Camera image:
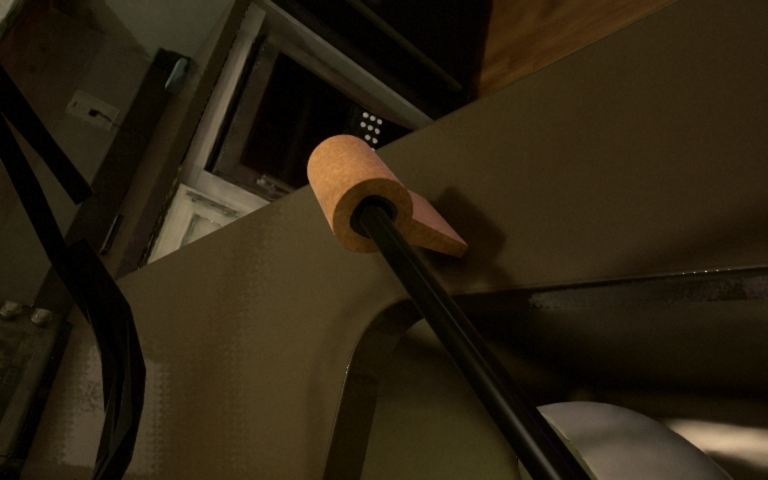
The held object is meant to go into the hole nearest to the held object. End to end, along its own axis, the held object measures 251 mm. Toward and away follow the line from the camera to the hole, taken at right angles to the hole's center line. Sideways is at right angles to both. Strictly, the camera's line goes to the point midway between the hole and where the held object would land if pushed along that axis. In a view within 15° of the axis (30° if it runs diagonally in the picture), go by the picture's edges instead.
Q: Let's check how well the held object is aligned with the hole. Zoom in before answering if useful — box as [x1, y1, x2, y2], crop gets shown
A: [300, 160, 400, 260]
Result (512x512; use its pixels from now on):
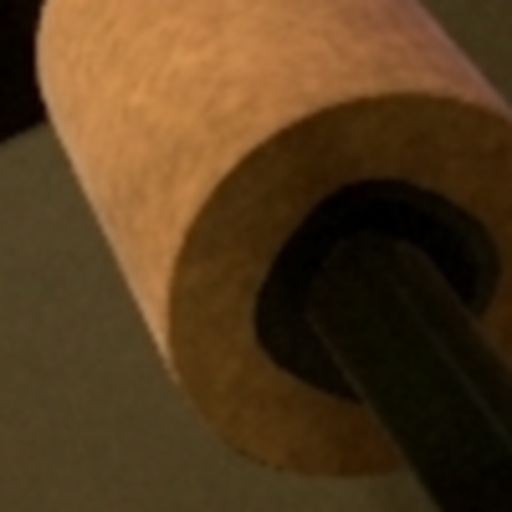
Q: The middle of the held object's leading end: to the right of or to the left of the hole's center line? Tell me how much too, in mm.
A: Left, 0.4 mm
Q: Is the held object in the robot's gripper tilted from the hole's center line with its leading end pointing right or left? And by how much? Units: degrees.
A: Left, 2 degrees
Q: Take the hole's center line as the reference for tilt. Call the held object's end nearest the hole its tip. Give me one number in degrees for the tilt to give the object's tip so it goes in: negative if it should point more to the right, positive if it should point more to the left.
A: -2°
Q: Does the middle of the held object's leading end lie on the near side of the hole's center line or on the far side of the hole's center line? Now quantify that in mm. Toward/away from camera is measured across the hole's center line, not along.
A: Near side, 3.6 mm
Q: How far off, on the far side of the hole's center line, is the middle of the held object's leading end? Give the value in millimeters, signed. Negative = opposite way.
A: -3.6
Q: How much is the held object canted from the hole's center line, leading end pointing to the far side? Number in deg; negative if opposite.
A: -2
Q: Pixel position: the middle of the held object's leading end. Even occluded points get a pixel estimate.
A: (363, 281)
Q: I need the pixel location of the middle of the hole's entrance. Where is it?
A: (378, 293)
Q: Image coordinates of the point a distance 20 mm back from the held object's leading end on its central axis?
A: (483, 447)
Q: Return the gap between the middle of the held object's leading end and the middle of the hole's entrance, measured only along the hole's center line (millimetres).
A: 3.4 mm
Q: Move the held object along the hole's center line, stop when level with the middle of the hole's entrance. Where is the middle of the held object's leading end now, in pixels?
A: (347, 257)
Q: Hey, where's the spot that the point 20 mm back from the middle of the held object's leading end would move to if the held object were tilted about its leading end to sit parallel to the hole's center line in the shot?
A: (468, 444)
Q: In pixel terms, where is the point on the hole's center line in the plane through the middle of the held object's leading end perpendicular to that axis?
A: (394, 318)
